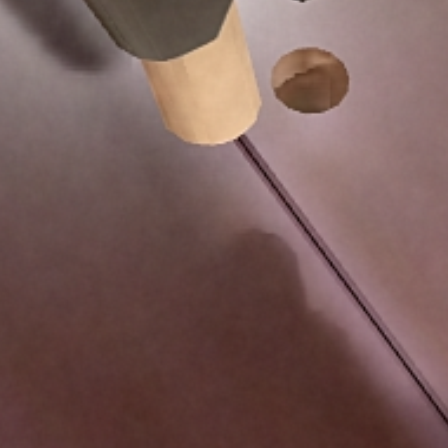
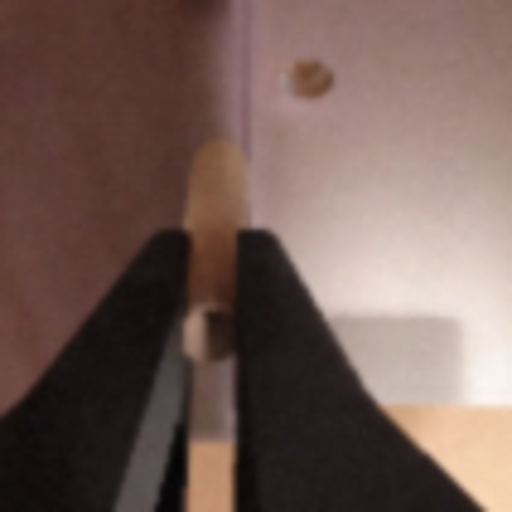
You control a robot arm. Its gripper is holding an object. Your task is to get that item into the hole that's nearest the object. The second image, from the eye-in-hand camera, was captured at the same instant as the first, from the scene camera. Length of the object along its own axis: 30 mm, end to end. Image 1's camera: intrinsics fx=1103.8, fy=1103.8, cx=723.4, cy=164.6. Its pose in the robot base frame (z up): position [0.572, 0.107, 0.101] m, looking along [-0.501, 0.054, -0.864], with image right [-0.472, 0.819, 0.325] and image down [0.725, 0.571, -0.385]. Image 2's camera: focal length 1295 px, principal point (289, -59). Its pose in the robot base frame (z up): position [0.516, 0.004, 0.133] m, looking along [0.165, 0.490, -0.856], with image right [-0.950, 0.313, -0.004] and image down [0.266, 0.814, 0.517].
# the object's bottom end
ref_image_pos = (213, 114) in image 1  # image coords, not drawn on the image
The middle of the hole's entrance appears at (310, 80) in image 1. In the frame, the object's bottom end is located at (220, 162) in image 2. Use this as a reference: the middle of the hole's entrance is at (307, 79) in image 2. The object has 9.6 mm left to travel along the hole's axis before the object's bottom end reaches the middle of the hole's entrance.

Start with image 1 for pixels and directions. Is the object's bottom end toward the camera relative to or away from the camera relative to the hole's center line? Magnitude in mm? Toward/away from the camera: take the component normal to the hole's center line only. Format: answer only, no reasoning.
Toward, 6.9 mm
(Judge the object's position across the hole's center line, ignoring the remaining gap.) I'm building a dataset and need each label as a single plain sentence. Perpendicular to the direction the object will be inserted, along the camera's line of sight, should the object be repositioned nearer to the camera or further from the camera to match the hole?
It should be repositioned further from the camera.
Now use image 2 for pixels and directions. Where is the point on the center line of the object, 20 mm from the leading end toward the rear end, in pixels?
(214, 268)
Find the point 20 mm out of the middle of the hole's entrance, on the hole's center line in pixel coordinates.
(309, 212)
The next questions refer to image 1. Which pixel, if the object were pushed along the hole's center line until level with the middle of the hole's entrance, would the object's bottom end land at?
(224, 173)
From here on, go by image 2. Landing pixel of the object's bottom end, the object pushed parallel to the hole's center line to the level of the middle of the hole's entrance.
(225, 102)
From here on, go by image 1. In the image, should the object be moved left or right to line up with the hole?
Right
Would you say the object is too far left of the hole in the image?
Yes
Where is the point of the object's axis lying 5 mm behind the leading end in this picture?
(197, 61)
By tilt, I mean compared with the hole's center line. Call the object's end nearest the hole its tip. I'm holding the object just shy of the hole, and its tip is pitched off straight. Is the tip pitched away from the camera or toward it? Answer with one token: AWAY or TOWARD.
TOWARD
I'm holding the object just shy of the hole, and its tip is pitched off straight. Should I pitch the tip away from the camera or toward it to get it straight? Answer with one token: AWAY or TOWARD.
AWAY
